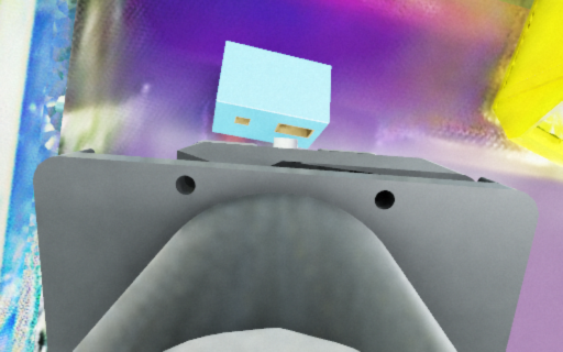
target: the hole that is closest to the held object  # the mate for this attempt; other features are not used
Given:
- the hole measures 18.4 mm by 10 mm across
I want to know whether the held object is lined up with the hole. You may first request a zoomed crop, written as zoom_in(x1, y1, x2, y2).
zoom_in(250, 80, 360, 190)
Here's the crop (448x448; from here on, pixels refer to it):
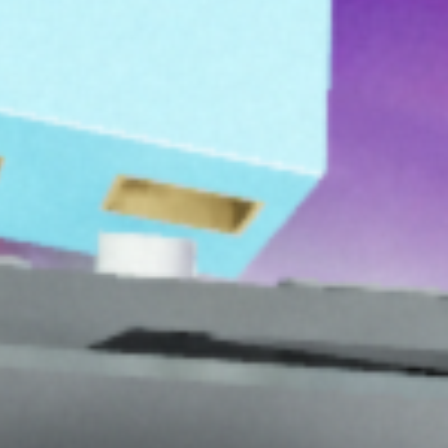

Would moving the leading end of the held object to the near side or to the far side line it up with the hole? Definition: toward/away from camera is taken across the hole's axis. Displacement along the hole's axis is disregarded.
Far side

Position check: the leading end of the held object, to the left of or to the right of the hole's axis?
Left

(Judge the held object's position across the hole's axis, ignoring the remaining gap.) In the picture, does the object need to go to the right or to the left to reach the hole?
It needs to go to the right.

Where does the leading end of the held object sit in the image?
(147,242)

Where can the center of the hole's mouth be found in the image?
(181,206)

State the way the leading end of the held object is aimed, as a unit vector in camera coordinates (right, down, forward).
[0.07, -0.96, 0.27]

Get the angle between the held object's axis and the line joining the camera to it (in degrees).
68

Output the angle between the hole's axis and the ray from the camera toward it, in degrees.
63

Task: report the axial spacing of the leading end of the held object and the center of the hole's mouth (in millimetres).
6.9

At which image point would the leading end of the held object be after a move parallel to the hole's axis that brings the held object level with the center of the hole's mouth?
(151,195)
